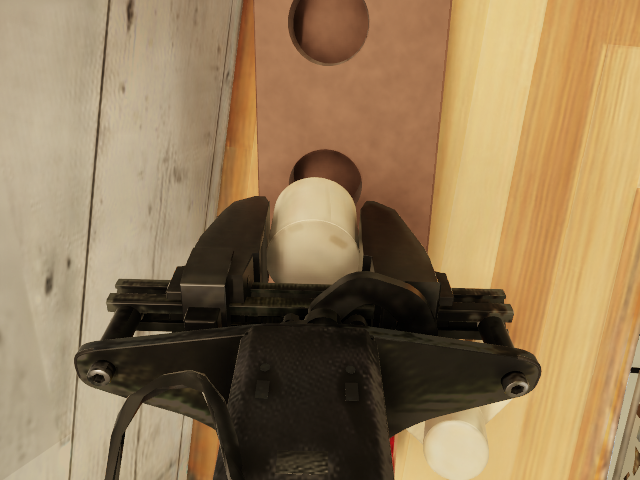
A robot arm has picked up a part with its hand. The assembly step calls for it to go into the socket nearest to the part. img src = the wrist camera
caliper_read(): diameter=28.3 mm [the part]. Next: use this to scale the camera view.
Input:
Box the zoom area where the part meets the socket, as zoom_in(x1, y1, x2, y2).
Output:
zoom_in(240, 120, 430, 310)
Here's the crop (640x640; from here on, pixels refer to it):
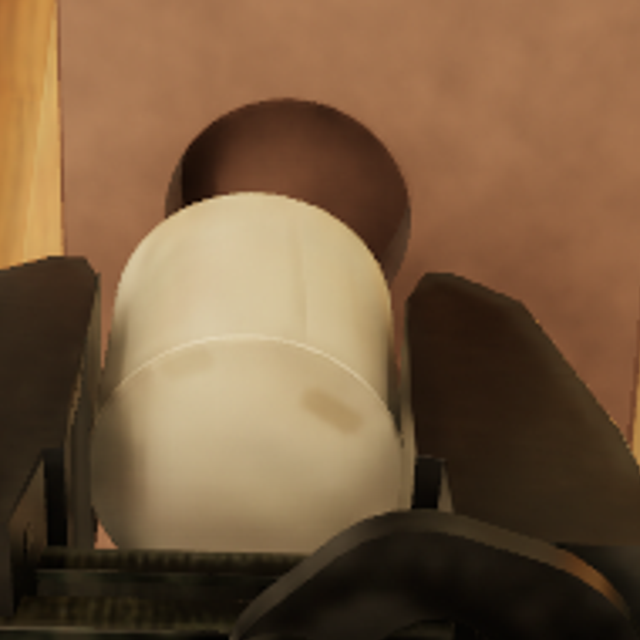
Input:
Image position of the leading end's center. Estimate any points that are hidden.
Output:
[253, 317]
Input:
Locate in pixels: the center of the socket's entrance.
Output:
[287, 221]
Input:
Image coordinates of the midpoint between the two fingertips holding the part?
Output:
[250, 355]
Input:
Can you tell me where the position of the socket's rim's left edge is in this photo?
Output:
[165, 196]
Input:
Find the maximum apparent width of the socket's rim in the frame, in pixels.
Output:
247
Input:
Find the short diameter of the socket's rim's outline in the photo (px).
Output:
237
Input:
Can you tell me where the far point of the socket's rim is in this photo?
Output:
[263, 335]
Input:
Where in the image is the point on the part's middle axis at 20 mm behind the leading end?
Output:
[248, 418]
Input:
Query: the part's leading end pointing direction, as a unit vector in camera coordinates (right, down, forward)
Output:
[0.01, -0.51, 0.86]
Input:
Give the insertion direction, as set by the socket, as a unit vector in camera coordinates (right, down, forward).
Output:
[0.06, -0.36, 0.93]
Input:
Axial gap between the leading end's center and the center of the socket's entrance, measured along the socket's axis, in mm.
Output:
30.9 mm
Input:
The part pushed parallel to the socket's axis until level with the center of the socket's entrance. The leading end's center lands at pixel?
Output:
[271, 235]
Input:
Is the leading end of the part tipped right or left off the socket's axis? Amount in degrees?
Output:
4 degrees left
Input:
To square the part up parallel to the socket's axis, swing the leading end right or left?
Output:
right
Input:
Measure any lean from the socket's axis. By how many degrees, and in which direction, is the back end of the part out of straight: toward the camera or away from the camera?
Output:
9°, away from the camera
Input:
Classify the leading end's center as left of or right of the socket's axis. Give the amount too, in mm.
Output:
1.5 mm left
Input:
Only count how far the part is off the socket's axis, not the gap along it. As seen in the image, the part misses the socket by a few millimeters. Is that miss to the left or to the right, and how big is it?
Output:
To the left, 1.5 mm
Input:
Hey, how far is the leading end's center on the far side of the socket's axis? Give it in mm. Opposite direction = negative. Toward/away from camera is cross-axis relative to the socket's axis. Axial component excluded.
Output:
2.0
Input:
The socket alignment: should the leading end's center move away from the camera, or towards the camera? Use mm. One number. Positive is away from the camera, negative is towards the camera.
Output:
-2.0
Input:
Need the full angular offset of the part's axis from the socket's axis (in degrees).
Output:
10
